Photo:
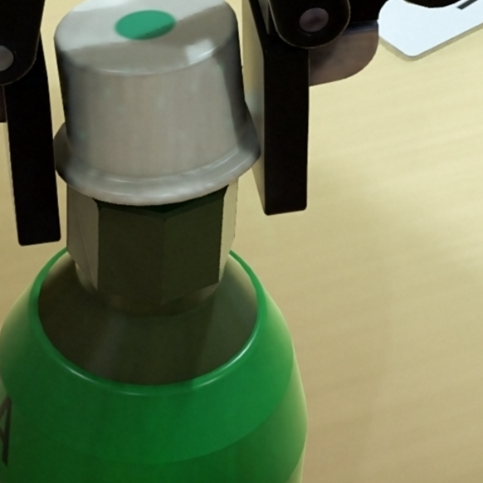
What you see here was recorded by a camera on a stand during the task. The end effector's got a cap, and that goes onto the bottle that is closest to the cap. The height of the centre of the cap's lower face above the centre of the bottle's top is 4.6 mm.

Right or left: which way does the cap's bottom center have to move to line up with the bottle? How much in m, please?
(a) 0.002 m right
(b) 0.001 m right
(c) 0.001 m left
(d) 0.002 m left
c

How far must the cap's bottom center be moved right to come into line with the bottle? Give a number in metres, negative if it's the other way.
-0.001

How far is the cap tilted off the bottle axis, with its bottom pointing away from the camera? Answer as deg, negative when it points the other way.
-9

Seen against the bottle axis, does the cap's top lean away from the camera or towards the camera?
Away

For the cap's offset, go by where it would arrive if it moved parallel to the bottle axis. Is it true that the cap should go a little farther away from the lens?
Yes

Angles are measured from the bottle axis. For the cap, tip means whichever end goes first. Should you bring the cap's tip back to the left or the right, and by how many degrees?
The left, 8°
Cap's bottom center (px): (159, 147)
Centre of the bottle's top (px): (154, 159)
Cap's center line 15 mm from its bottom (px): (149, 69)
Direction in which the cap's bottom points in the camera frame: [0.07, 0.87, 0.49]
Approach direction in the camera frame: [-0.08, 0.78, 0.62]
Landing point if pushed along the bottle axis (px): (158, 168)
